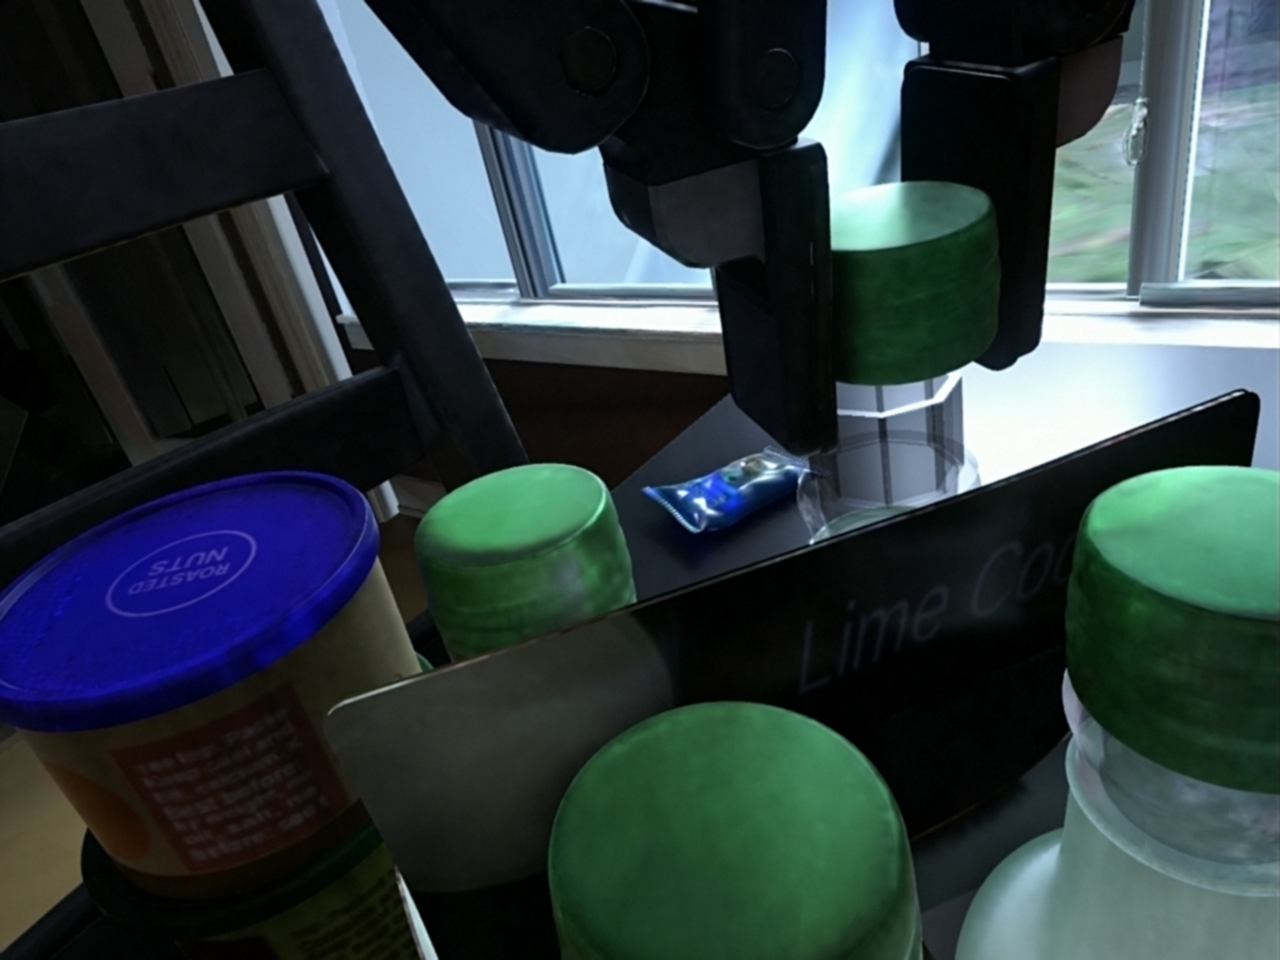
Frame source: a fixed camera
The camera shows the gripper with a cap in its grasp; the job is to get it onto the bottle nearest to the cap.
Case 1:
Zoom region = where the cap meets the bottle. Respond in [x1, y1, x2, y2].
[710, 90, 1100, 480]
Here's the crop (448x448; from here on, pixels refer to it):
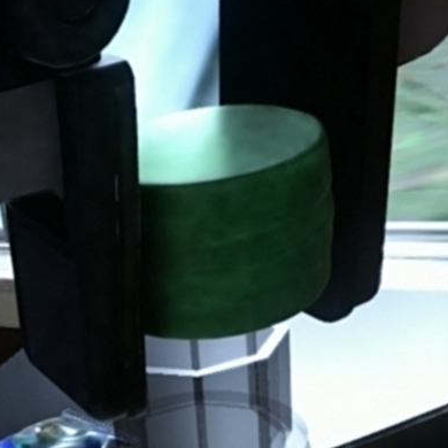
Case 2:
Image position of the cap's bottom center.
x=209, y=289
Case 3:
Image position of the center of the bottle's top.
x=194, y=337
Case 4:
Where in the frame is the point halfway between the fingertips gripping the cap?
x=201, y=333
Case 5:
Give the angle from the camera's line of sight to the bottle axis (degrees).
66
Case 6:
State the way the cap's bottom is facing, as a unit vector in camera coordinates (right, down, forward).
[0.22, 0.81, 0.55]
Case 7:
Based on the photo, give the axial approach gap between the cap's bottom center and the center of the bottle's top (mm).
6
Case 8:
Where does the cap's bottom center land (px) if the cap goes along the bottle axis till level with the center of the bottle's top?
x=212, y=334
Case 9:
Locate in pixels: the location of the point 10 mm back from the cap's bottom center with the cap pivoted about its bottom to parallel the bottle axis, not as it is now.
x=204, y=204
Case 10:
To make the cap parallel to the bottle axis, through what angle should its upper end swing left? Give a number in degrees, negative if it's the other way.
0
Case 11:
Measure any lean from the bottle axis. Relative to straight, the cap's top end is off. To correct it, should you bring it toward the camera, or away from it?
away
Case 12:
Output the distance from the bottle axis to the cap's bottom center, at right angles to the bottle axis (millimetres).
2
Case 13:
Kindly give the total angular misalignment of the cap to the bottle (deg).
6
